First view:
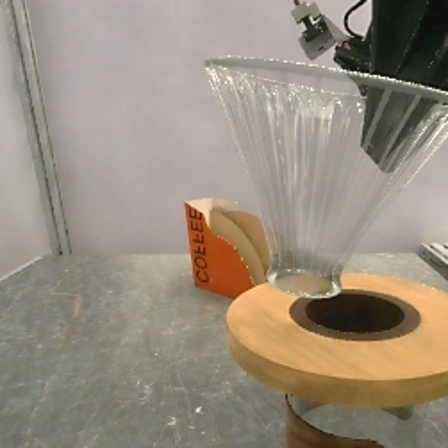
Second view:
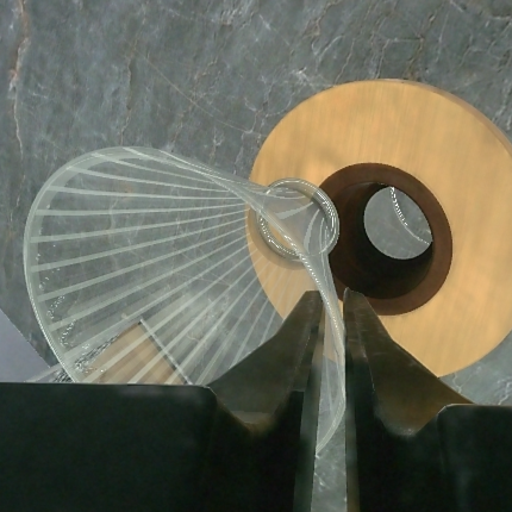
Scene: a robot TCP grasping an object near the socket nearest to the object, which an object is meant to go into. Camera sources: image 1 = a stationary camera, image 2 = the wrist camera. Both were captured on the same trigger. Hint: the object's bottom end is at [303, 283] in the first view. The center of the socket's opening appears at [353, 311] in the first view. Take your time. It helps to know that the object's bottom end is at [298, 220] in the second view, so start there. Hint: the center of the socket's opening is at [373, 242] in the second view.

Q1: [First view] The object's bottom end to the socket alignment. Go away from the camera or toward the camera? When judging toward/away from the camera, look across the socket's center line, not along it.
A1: Away
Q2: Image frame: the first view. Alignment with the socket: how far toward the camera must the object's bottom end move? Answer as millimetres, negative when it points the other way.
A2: -11.3
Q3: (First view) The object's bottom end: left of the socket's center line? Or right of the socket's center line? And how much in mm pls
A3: Left, 23.3 mm
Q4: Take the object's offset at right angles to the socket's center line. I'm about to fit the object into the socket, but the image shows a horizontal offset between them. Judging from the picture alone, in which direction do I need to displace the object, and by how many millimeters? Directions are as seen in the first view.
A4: Right, 23.3 mm.
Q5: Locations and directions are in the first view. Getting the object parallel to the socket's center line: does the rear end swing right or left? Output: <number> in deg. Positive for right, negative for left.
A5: -8
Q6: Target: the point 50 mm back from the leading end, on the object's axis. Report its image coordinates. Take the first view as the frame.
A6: [323, 166]
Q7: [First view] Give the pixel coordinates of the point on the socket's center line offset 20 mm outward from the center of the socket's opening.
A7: [356, 270]
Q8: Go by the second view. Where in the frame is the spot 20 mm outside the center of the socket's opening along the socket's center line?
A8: [352, 258]
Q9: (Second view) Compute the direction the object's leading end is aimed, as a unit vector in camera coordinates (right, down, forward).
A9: [0.37, -0.42, 0.83]
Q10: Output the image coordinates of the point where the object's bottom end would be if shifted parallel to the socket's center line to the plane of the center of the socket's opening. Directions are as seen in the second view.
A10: [318, 209]
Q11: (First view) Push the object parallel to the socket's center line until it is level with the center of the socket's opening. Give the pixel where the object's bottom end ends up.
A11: [303, 318]
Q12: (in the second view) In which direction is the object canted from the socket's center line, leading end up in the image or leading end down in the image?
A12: Up
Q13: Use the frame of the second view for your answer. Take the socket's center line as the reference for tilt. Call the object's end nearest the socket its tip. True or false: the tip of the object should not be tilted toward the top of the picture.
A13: True
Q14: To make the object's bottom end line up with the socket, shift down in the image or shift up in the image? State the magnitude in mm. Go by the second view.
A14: Down, 10.3 mm
